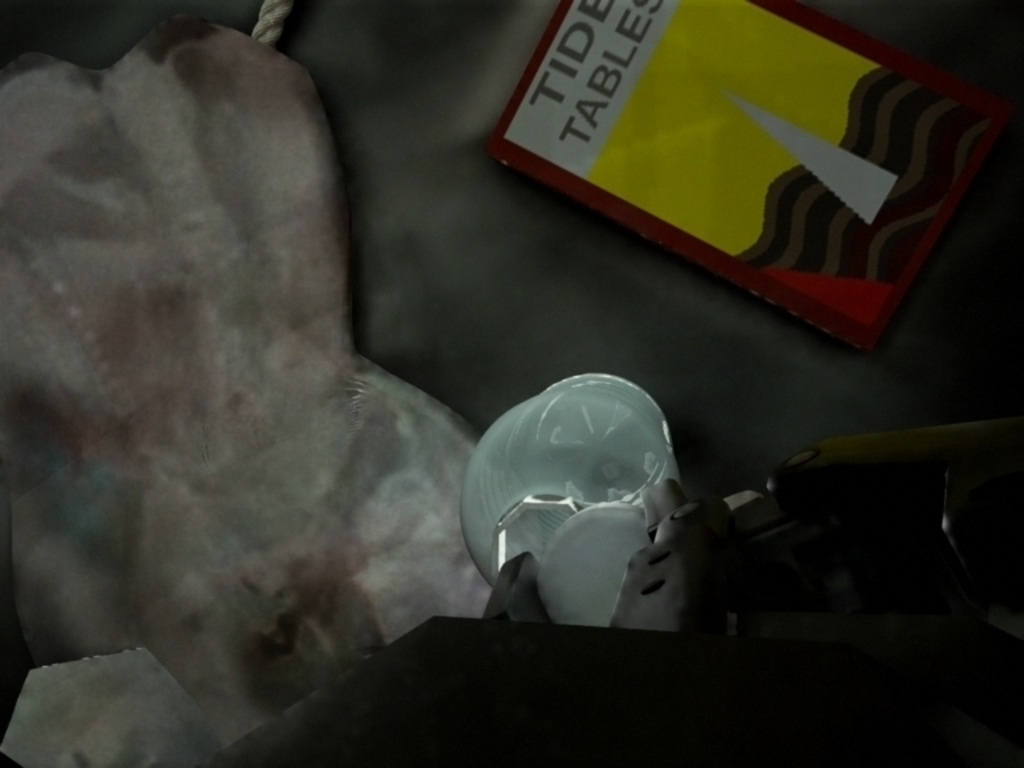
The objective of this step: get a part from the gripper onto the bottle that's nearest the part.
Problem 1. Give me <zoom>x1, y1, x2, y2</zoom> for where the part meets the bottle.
<zoom>400, 288, 880, 768</zoom>
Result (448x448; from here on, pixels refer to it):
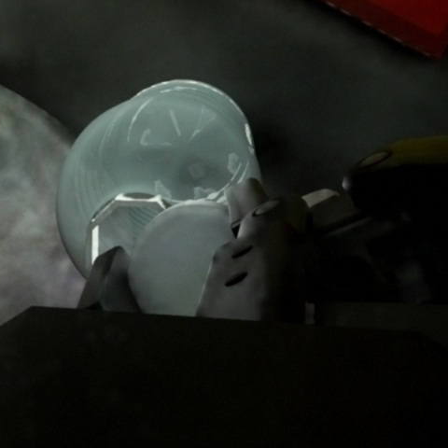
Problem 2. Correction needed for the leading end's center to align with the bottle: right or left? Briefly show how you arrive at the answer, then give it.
Leading end at [201, 266], bottle at [135, 250]
Gap along the axis ≈ 4.0 mm
Pushed straight on, it lands at [201, 262]
Its miss has a component of 66.8 px right
Scale that way ≈ 4.43 px/mm
Offset = 66.8 / 4.43 = 15.1 mm
Final answer: Left
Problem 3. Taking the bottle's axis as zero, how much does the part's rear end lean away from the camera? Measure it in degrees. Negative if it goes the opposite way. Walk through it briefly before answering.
Leading end at [201, 266]
10 mm back along its center line: [197, 274]
If it were straight, that would be at [199, 279]
The difference has a component of 3.9 px toward the camera
At about 4.68 px/mm, that's 3.9 / 4.68 = 0.8 mm
Its rear end leans asin(0.8 / 10) = 5° that way, so its leading end points away from the camera
Final answer: -5
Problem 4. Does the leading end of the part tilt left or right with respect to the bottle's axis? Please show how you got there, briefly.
Leading end at [201, 266]
10 mm back along its center line: [197, 274]
If it were straight, that would be at [199, 279]
The difference has a component of 3.7 px left
At about 4.86 px/mm, that's 3.7 / 4.86 = 0.8 mm
Its rear end leans asin(0.8 / 10) = 5° that way, so its leading end points right
Final answer: Right
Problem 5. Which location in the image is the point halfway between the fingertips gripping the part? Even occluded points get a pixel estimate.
[197, 258]
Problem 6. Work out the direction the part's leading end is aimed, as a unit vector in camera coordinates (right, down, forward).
[0.20, 0.05, 0.98]
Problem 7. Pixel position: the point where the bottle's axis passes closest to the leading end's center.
[133, 254]
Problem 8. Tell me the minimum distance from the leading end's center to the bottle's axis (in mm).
15.2 mm
